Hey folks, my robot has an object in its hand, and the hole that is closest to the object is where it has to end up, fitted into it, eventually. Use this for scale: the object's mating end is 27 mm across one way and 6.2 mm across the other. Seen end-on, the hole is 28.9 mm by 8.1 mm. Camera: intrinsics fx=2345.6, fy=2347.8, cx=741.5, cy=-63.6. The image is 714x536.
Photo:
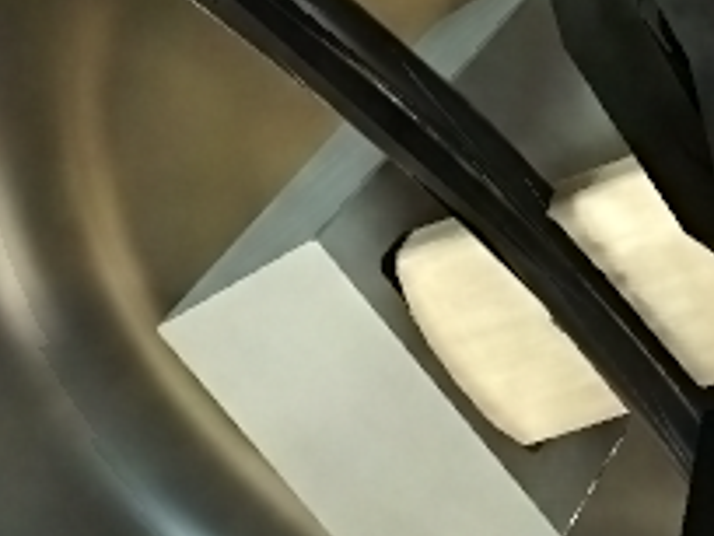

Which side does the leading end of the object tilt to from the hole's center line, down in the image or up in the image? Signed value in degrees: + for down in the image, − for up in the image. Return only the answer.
-5.6
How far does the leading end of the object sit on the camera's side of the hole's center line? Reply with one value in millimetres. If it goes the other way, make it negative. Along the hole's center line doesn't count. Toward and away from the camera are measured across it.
4.5
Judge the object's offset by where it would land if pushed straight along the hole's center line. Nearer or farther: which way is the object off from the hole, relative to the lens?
Nearer
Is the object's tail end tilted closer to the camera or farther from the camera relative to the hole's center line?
Farther
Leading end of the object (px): (446, 346)
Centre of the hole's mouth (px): (470, 342)
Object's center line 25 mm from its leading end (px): (620, 283)
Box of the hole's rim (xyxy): [374, 225, 561, 459]
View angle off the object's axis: 50.8°
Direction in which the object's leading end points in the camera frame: [-0.80, 0.35, 0.48]
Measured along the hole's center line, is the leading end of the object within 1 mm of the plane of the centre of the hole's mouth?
Yes
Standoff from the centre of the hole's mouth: 0.6 mm
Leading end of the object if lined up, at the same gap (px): (473, 340)
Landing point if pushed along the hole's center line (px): (442, 348)
